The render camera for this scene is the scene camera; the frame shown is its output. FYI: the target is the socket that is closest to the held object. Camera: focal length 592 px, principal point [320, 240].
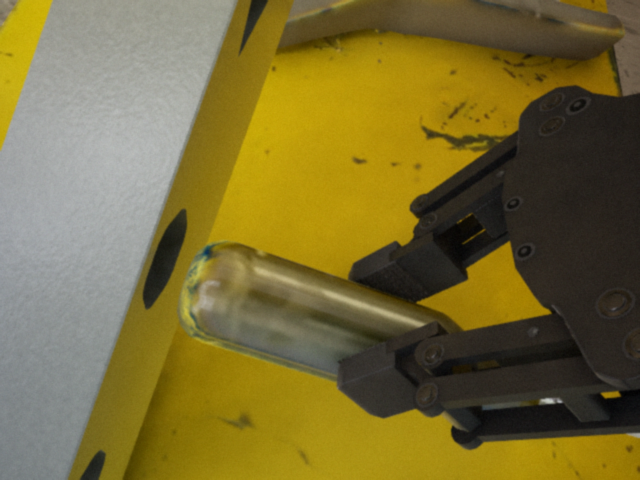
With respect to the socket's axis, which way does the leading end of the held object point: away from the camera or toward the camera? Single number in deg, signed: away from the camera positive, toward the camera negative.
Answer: -9

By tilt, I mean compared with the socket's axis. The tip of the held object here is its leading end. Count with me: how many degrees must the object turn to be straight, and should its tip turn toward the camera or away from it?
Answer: 9 degrees, away from the camera.

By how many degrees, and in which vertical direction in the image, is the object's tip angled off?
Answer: 2° down

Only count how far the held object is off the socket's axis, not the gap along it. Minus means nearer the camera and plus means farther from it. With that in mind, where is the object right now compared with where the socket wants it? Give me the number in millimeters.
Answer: -5.5 mm

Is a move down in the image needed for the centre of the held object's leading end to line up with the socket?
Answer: no
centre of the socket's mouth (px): [166, 258]
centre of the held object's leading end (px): [184, 280]
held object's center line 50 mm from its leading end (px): [358, 336]
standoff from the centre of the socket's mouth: 7.8 mm
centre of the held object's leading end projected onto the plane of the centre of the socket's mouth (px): [156, 270]
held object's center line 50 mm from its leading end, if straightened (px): [362, 344]
